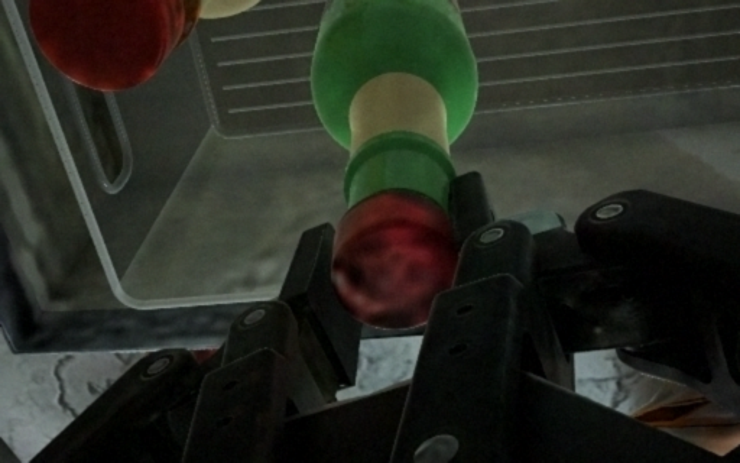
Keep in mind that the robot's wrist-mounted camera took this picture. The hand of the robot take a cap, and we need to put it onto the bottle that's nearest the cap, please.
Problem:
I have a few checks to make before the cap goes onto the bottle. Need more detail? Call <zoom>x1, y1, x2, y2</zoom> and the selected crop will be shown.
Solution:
<zoom>260, 140, 490, 370</zoom>
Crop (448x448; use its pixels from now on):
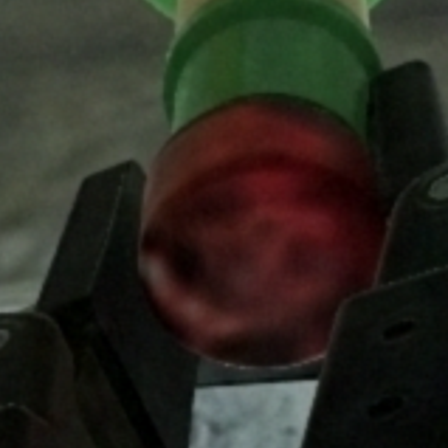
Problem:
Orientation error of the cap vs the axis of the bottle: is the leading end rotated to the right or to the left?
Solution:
left
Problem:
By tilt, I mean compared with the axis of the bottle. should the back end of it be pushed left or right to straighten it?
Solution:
left
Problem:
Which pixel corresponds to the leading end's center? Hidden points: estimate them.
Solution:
(261, 203)
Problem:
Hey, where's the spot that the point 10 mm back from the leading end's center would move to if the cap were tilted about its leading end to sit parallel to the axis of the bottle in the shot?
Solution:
(258, 259)
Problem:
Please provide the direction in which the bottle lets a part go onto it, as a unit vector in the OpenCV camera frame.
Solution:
[0.06, -0.53, 0.85]
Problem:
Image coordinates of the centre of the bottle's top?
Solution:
(271, 183)
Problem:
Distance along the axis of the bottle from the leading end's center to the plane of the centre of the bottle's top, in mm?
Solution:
1.1 mm
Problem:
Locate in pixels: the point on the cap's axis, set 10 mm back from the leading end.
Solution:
(267, 256)
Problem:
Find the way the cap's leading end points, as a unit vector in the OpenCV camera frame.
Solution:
[-0.02, -0.49, 0.87]
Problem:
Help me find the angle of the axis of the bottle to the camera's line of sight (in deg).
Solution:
32
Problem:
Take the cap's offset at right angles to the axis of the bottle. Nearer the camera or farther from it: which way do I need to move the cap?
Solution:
Nearer the camera.
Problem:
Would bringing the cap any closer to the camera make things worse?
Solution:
No
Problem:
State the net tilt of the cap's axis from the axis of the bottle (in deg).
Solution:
5
